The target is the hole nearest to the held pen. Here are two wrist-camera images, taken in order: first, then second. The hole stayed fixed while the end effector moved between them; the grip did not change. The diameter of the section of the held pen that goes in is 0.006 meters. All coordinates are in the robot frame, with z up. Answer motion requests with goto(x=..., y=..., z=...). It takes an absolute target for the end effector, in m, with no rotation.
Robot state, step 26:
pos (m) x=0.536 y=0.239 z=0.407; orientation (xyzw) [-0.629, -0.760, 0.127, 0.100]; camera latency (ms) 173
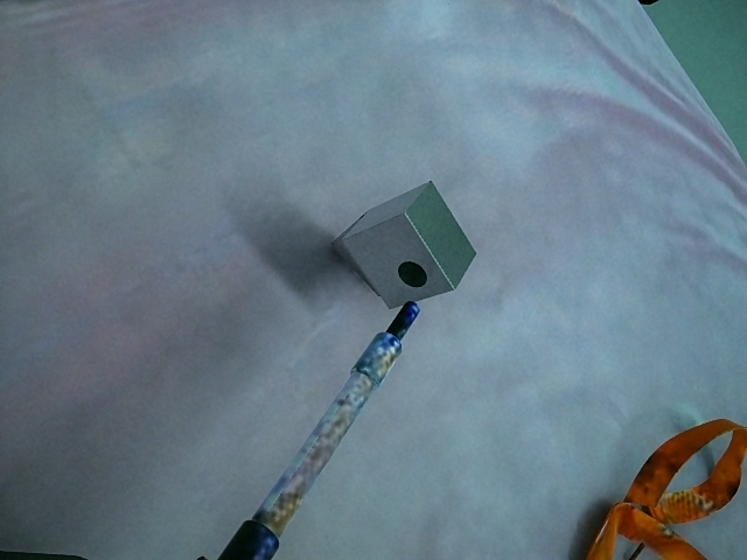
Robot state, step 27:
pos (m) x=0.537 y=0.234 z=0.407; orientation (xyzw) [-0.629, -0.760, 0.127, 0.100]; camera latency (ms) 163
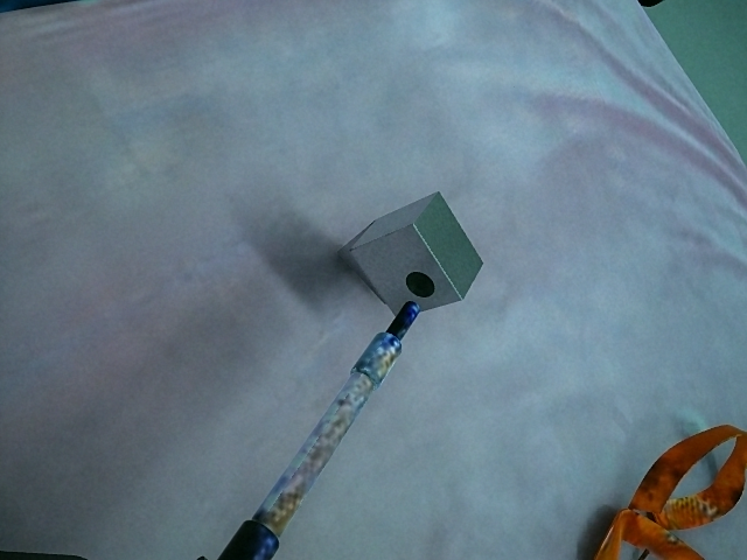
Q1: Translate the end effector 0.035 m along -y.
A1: goto(x=0.537, y=0.199, z=0.407)

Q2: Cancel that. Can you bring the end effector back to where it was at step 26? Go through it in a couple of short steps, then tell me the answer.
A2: Now at x=0.537 y=0.234 z=0.407
Move by x=-0.001 y=0.005 z=0.000
x: 0.537 - 0.001 = 0.536
y: 0.234 + 0.005 = 0.239
z: 0.407 + 0.000 = 0.407
Answer: goto(x=0.536, y=0.239, z=0.407)
